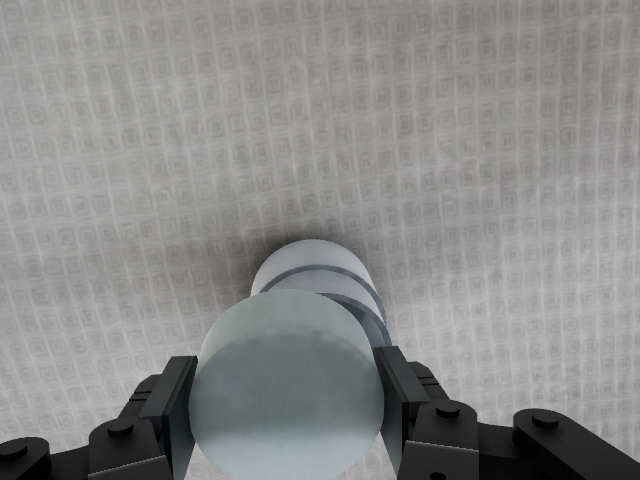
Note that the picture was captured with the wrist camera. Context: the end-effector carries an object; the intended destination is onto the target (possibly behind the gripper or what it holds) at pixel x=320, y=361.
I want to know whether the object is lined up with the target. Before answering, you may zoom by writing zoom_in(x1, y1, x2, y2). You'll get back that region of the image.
zoom_in(80, 160, 400, 480)
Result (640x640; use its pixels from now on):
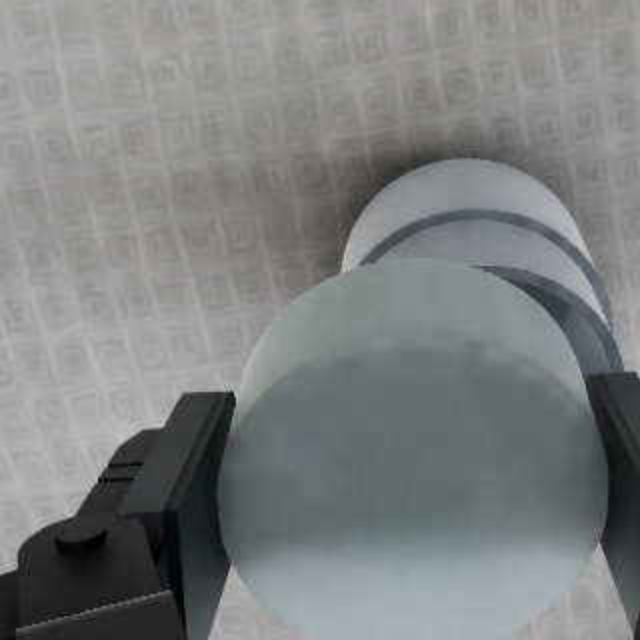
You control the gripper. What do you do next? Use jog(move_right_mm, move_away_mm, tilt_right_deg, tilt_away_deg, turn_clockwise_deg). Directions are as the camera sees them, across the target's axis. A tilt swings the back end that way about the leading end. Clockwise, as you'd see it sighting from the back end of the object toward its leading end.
jog(10.5, 0.8, 0, -5, 0)
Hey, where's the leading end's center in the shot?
(413, 412)
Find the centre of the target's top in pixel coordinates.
(481, 402)
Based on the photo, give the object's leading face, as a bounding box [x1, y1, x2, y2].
[240, 258, 583, 549]
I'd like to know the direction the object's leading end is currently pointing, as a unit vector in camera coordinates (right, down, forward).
[-0.07, -0.35, 0.93]
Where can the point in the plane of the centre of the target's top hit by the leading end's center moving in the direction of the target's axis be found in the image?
(413, 402)
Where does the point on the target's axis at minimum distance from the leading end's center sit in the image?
(483, 411)
